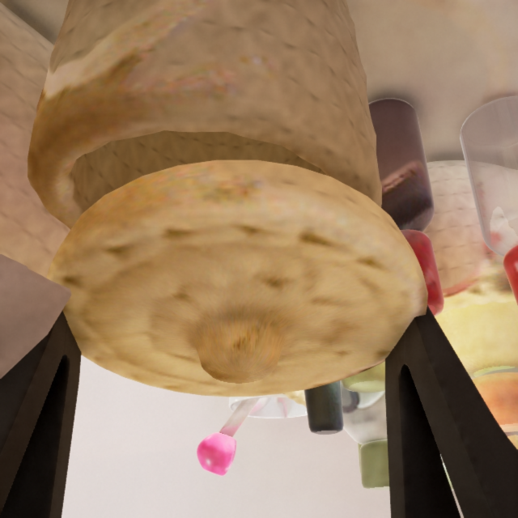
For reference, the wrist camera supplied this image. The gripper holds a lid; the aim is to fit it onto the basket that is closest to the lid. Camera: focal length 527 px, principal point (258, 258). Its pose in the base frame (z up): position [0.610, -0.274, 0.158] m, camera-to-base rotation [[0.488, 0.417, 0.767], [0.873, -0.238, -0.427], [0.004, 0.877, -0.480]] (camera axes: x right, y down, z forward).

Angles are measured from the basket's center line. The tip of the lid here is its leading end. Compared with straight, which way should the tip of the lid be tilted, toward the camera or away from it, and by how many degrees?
Toward the camera, 6.2°

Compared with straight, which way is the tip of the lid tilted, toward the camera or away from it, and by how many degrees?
Away from the camera, 6.2°

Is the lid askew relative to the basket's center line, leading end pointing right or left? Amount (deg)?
left, 0.2 degrees

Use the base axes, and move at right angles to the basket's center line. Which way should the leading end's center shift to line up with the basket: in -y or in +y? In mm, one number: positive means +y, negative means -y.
-5.1

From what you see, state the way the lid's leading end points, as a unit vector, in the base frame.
[0.09, -0.06, -0.99]

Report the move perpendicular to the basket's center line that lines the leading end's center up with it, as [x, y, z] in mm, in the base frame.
[-3.1, -5.1, 0.0]

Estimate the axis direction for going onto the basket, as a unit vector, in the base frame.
[0.00, 0.00, -1.00]

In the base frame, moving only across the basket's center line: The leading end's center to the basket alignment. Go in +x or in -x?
-x
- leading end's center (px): (239, 272)
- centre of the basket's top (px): (214, 220)
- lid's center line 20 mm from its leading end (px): (238, 355)
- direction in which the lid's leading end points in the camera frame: [-0.02, -0.82, 0.57]
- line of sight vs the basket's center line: 57.2 degrees
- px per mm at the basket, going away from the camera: 2.3
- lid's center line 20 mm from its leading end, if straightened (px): (238, 359)
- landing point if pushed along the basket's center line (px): (240, 220)
